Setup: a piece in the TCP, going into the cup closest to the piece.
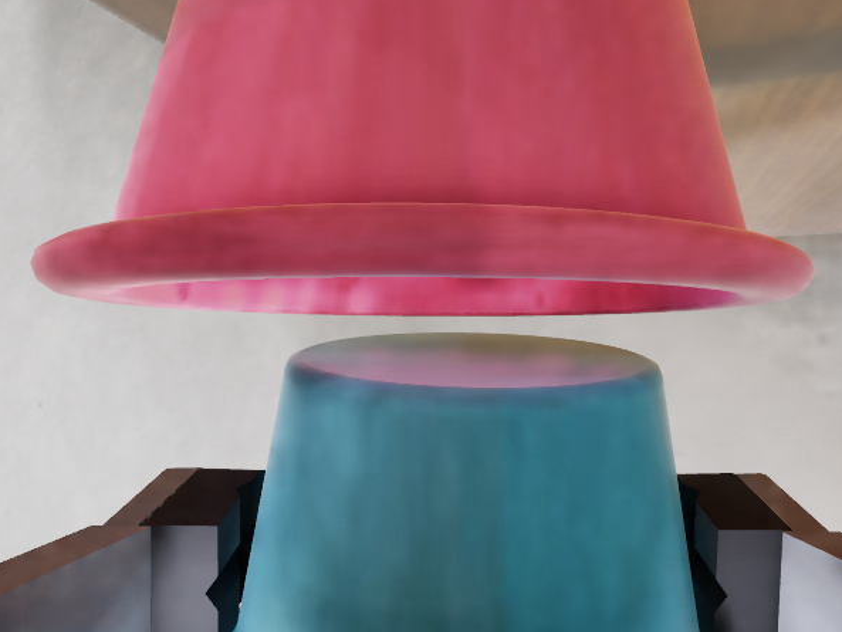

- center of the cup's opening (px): [439, 306]
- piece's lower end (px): [473, 351]
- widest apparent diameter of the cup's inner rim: 617 px
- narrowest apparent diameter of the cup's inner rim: 37 px
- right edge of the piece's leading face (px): [649, 354]
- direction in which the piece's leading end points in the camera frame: [0.02, -1.00, 0.10]
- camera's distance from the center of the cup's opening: 5.9 cm
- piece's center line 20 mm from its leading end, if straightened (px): [473, 487]
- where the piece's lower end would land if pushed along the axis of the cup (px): [473, 314]
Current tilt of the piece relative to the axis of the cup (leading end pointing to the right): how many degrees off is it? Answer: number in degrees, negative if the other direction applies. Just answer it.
1.1
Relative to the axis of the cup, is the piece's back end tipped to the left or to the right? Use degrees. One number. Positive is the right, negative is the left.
-1.1
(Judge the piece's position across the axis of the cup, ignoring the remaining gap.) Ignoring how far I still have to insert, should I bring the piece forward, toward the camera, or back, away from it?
I should bring it forward.
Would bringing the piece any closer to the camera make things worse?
No
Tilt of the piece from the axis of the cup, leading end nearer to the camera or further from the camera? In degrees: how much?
6.4° nearer
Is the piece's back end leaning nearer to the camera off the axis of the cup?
no
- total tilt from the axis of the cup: 6.5°
